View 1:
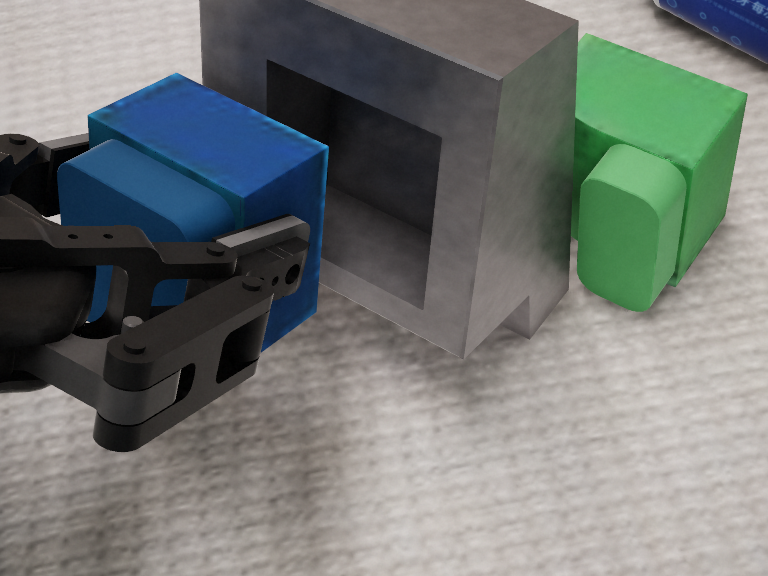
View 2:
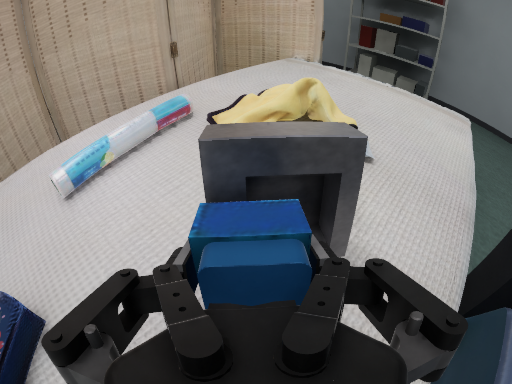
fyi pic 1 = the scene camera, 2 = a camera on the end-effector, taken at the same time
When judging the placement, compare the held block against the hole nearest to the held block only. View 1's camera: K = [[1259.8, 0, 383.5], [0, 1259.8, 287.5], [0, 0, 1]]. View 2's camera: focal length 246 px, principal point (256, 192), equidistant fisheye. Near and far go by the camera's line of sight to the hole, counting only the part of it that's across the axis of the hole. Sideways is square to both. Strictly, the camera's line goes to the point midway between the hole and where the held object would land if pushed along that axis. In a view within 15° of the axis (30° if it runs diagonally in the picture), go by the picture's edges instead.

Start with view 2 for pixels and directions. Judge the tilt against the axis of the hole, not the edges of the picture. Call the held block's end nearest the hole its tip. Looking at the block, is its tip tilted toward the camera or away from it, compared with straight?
away
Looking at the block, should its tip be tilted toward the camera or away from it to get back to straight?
toward
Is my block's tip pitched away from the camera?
Yes.
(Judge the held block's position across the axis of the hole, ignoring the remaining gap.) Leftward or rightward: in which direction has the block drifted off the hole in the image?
Leftward
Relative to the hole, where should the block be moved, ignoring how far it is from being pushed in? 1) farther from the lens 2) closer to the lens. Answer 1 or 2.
2
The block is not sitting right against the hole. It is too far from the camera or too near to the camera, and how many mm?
Too far from the camera, by 6 mm.
